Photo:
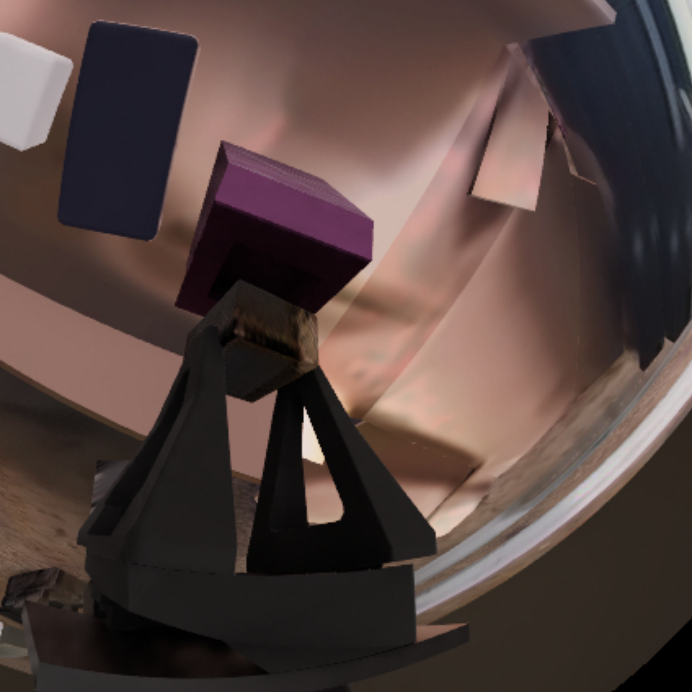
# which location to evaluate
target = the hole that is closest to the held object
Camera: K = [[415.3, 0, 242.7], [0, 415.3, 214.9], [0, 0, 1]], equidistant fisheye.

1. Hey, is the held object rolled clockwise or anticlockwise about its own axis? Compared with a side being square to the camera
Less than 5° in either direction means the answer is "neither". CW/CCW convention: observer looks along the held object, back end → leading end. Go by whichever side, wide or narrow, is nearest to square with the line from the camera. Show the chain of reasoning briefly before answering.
Across its leading end, its midline runs from (208, 309) to (286, 338)
Square to the camera, that would run from (204, 319) to (293, 329)
So it's rolled about 26° clockwise
Answer: clockwise
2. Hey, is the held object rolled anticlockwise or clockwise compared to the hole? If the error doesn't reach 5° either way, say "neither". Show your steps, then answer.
Across its leading end, its midline runs from (208, 309) to (286, 338)
Matched to the hole, that would run from (205, 313) to (290, 334)
So it's rolled about 11° clockwise
Answer: clockwise
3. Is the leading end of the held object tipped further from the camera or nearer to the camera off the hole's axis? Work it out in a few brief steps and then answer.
Leading end at (248, 324)
20 mm back along its center line: (243, 374)
If it were straight, that would be at (235, 375)
The difference has a component of 2.2 px nearer to the camera
At about 0.91 px/mm, that's 2.2 / 0.91 = 2.4 mm
Its back end leans asin(2.4 / 20) = 7° that way, so its leading end points further from the camera
Answer: further
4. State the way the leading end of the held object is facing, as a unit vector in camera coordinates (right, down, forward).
[0.10, -0.68, 0.73]
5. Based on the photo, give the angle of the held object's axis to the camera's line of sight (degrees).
58°
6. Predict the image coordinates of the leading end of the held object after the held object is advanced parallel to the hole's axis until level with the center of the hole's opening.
(258, 287)
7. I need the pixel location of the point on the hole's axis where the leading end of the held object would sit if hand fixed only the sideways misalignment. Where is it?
(250, 325)
